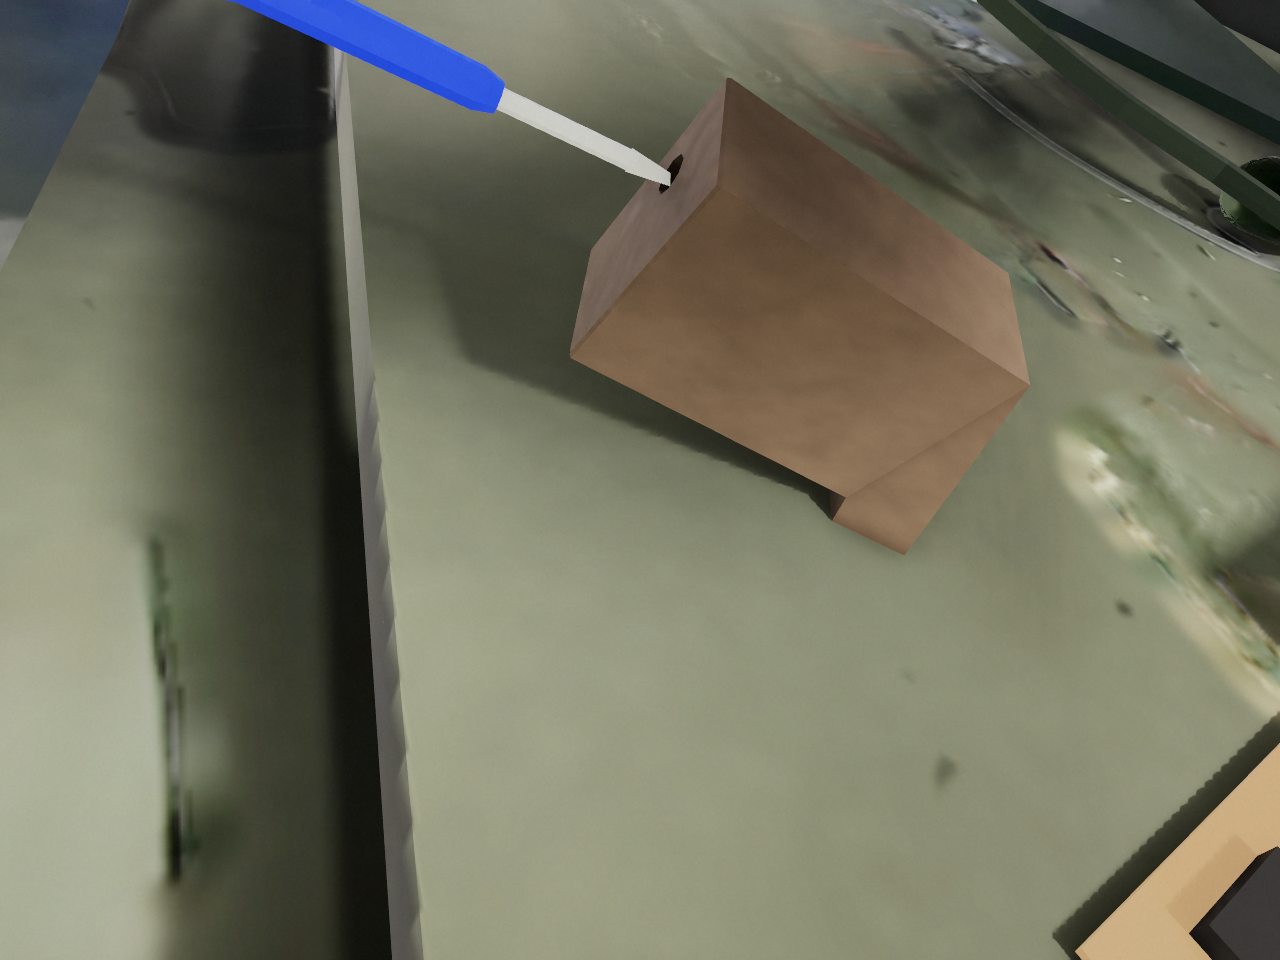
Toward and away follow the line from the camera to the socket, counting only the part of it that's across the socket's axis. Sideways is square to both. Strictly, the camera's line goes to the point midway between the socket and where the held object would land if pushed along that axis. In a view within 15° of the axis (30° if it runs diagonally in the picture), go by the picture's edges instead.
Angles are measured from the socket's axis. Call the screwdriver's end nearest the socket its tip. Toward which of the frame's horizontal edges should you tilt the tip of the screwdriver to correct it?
Toward the bottom edge

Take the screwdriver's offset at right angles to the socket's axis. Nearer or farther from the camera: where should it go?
farther

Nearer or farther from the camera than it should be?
nearer

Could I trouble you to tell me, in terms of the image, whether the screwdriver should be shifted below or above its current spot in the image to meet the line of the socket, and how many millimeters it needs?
Above, 0.7 mm

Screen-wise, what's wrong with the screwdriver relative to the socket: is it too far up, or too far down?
It's too far down on the screen.

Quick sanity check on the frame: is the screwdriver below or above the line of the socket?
Below
